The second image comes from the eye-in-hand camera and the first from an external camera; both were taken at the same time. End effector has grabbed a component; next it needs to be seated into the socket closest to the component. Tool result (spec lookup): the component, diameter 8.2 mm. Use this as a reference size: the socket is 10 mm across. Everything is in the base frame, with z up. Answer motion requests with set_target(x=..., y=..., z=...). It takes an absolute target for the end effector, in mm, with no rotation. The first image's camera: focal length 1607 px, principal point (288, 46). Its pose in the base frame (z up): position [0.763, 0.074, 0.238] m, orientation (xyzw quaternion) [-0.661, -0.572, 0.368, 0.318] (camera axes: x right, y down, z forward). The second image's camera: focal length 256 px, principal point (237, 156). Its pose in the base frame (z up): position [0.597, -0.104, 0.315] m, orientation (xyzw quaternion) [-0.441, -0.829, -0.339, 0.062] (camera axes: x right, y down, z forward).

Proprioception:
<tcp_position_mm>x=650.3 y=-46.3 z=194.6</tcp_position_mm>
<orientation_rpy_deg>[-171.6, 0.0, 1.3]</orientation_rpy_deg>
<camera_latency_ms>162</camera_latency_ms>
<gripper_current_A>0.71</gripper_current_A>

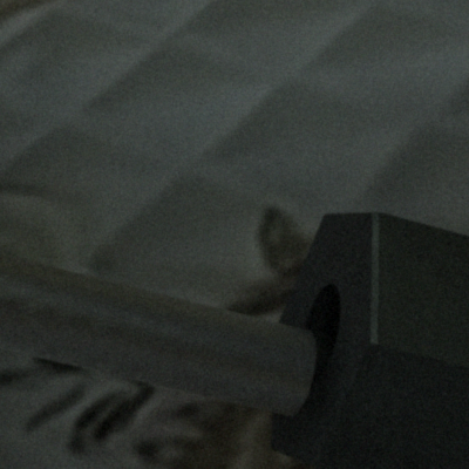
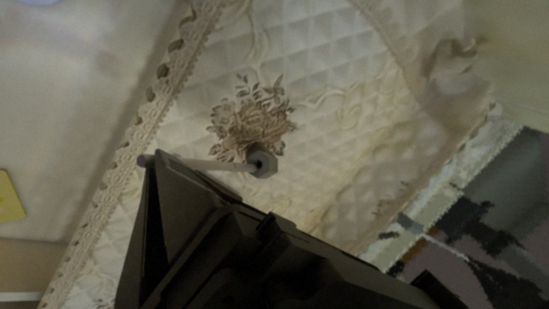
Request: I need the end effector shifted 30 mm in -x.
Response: set_target(x=620.3, y=-46.3, z=194.6)
